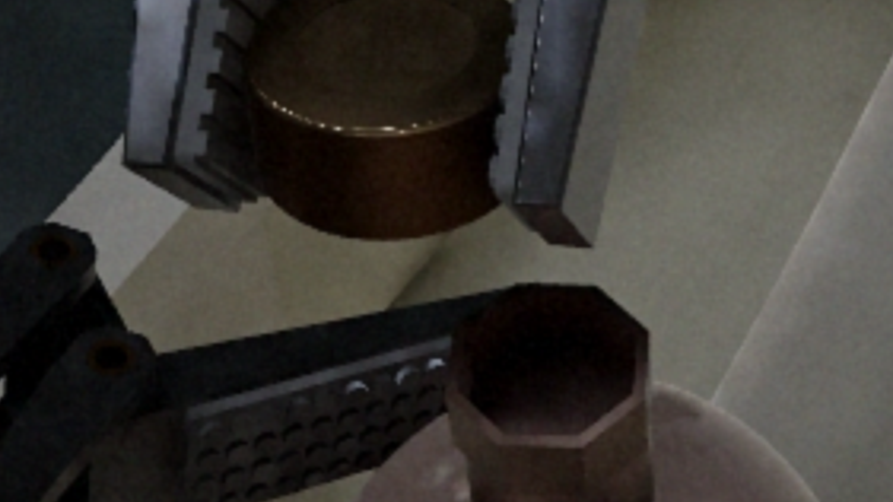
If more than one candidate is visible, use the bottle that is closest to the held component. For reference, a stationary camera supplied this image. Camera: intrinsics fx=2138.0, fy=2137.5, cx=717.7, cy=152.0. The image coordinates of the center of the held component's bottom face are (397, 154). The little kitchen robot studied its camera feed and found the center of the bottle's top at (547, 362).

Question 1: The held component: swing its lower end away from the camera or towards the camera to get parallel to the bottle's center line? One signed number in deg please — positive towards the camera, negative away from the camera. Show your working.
Lower end at (397, 154)
10 mm back along its center line: (390, 78)
If it were straight, that would be at (385, 89)
The difference has a component of 11.6 px away from the camera
At about 7.01 px/mm, that's 11.6 / 7.01 = 1.7 mm
Its top leans asin(1.7 / 10) = 10° that way, so its lower end points towards the camera
=> -10

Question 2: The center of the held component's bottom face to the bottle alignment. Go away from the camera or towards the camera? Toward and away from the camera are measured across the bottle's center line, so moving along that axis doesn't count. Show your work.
Lower end at (397, 154), bottle at (547, 362)
Gap along the axis ≈ 25.4 mm
Pushed straight on, it lands at (423, 302)
Its miss has a component of 78.2 px away from the camera
Scale that way ≈ 7.04 px/mm
Offset = 78.2 / 7.04 = 11.1 mm
=> towards

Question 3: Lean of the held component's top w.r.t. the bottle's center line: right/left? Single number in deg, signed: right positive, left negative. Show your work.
Lower end at (397, 154)
10 mm back along its center line: (390, 78)
If it were straight, that would be at (385, 89)
The difference has a component of 5.5 px right
At about 9.88 px/mm, that's 5.5 / 9.88 = 0.6 mm
Its top leans asin(0.6 / 10) = 3° that way, so its lower end points left
=> 3

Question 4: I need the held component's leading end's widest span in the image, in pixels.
280

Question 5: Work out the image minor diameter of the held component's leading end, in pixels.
171

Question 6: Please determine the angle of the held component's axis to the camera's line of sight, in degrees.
52

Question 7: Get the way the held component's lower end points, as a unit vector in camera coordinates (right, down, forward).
[-0.02, 0.78, 0.62]

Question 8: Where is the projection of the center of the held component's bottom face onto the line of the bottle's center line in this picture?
(530, 216)
